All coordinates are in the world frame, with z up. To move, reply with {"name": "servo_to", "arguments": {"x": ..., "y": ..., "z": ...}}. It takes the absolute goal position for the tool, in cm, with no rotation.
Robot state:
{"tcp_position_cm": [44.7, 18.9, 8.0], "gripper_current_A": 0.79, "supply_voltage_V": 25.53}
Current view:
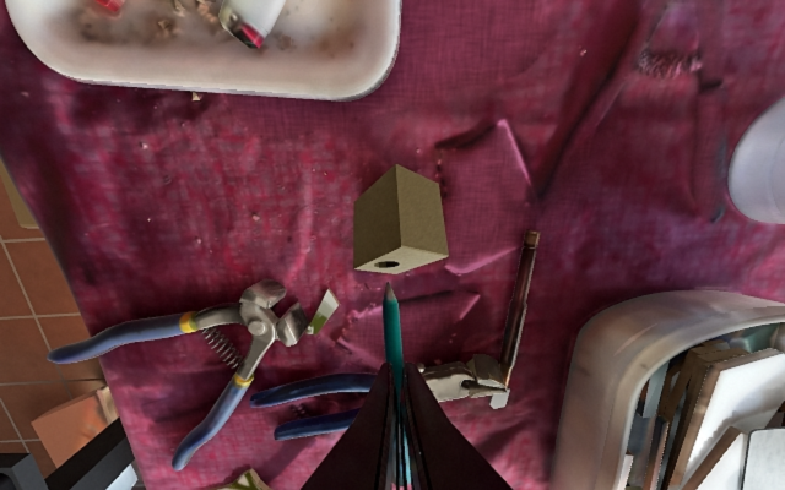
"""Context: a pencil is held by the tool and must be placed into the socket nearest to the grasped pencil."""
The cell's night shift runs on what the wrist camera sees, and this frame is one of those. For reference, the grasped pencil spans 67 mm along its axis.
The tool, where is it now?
[44.7, 18.9, 8.0]
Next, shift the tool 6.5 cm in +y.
{"name": "servo_to", "arguments": {"x": 44.7, "y": 25.4, "z": 8.0}}
